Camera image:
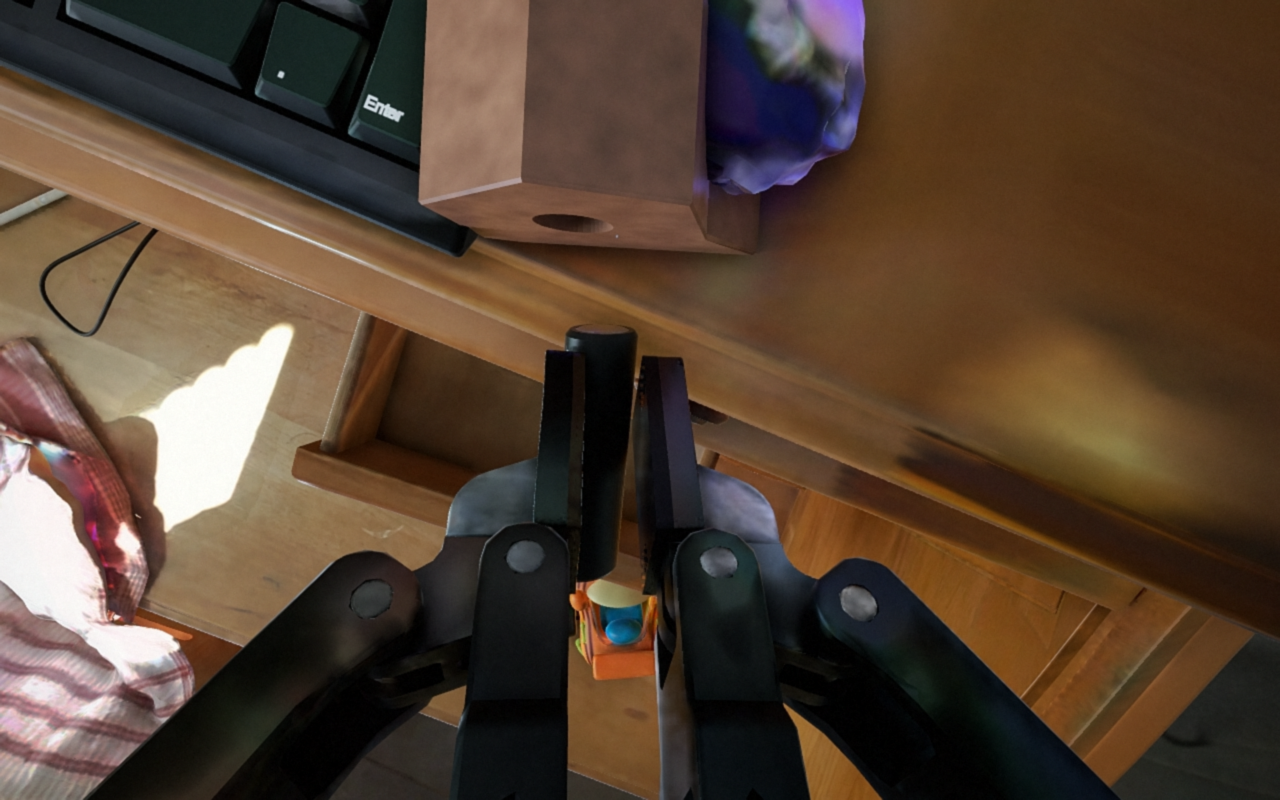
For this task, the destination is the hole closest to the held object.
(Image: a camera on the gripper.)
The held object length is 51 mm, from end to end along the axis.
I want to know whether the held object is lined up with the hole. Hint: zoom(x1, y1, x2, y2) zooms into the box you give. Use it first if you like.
zoom(350, 150, 900, 700)
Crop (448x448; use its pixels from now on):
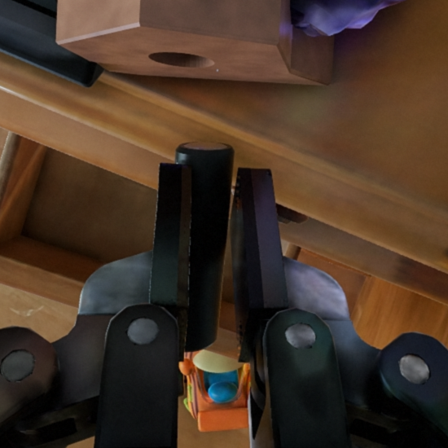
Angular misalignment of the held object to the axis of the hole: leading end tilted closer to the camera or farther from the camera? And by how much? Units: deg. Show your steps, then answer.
If it were straight, the held object would be seen about 86° from end-on
It's seen about 99° from end-on
Its rear end leans 99 - 86 = 13° farther from the camera, so its leading end points closer to the camera
Answer: 13° closer
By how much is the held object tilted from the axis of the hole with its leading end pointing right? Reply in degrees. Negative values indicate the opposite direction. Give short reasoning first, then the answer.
Leading end at [205, 144]
50 mm back along its center line: [196, 342]
If it were straight, that would be at [194, 362]
The difference has a component of 1.8 px right
At about 4.17 px/mm, that's 1.8 / 4.17 = 0.4 mm
Its rear end leans asin(0.4 / 50) = 0° that way
Answer: 0
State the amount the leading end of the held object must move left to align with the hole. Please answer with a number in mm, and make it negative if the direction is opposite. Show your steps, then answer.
Leading end at [205, 144], hole at [181, 60]
Gap along the axis ≈ 19.2 mm
Pushed straight in, it lands at [210, 60]
Its miss has a component of 28.1 px right
Scale that way ≈ 4.39 px/mm
Offset = 28.1 / 4.39 = 6.4 mm
Answer: 6.4
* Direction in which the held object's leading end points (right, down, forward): [0.06, -0.96, -0.26]
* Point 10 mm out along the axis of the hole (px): [179, 103]
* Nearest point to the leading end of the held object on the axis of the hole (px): [177, 143]
